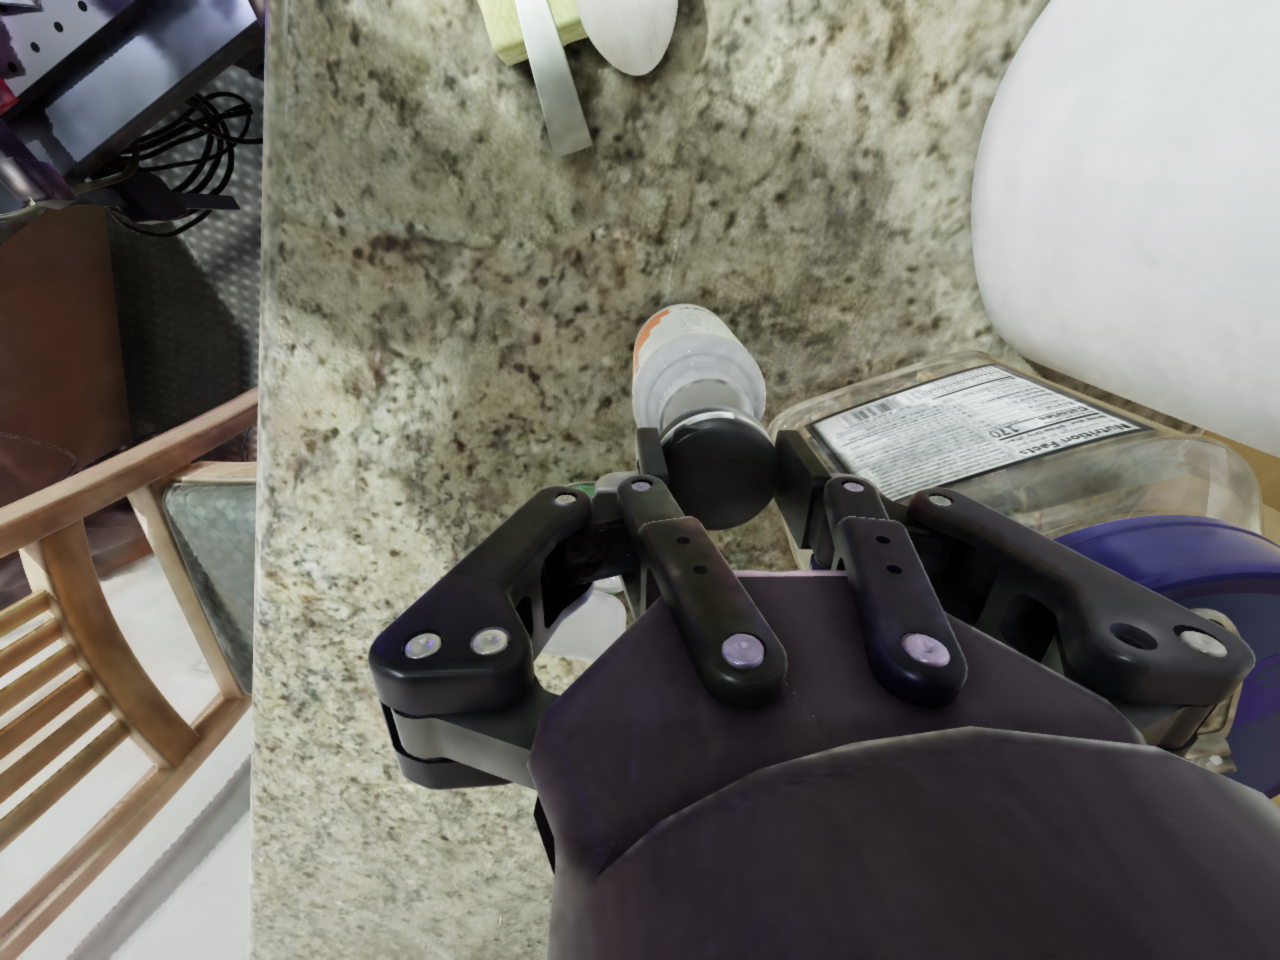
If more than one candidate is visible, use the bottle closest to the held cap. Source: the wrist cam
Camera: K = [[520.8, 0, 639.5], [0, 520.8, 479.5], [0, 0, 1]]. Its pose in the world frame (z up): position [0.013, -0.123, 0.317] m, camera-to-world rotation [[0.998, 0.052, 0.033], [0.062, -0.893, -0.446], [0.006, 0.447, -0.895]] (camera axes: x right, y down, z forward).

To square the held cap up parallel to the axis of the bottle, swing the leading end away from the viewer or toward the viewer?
away
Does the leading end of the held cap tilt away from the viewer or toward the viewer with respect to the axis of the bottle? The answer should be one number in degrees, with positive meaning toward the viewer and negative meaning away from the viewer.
4.8
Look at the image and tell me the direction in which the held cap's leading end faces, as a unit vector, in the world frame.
[-0.01, 0.09, -1.00]
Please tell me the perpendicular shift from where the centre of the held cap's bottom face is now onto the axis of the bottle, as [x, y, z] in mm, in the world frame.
[-2.2, 10.3, 0.0]
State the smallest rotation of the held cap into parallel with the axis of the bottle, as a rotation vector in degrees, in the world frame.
[-5, -1, 0]
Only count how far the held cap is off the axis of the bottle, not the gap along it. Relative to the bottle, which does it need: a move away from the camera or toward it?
toward
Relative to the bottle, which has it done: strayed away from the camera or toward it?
away
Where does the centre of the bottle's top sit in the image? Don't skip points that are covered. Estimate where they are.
(706, 424)
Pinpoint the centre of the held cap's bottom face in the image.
(711, 459)
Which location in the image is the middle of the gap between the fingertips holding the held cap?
(712, 457)
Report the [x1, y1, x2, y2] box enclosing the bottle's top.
[659, 378, 754, 467]
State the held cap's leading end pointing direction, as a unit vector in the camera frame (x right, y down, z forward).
[-0.01, -0.52, 0.85]
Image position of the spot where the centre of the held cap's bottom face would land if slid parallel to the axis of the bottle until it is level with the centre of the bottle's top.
(709, 453)
